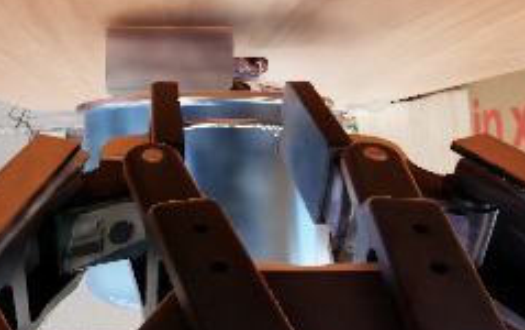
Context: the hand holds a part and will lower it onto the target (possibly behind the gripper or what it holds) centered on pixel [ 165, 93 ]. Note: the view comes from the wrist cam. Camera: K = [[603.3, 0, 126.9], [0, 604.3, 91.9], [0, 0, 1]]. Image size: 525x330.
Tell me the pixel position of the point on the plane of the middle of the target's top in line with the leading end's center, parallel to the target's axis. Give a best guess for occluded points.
[201, 92]
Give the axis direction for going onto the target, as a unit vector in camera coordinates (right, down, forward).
[0.00, -0.99, 0.11]
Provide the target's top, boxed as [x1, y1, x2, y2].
[104, 88, 233, 97]
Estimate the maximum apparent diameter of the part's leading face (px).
259
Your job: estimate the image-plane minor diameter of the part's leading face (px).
25
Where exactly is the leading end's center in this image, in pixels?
[201, 105]
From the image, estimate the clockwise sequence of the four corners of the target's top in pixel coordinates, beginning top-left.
[104, 88], [233, 88], [220, 97], [105, 96]
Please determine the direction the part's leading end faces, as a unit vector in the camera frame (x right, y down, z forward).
[-0.01, -0.99, 0.12]
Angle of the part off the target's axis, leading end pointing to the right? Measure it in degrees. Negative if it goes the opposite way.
-1
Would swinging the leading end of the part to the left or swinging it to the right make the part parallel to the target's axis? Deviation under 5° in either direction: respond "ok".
ok
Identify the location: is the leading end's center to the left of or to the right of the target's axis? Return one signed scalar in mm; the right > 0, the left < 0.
14
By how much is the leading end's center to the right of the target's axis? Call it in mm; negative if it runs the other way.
14
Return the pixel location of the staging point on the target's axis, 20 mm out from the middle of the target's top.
[166, 144]
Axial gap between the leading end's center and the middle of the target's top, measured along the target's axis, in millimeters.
5 mm
